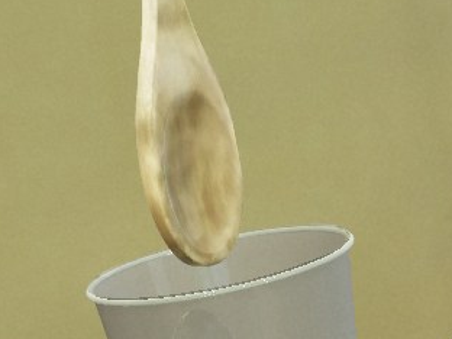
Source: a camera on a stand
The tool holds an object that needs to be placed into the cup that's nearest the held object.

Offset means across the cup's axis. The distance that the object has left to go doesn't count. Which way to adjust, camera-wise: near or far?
Far.
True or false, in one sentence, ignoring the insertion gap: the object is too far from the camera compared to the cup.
False, it is not too far from the camera.
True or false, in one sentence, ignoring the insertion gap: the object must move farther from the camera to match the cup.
True, it must move farther from the camera.
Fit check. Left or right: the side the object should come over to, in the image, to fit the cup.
Right
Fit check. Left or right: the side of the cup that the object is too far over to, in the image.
Left
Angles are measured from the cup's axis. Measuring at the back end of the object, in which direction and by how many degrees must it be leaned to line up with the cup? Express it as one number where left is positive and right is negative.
+3.5°
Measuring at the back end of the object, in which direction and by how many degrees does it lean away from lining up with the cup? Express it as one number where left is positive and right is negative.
-3.5°
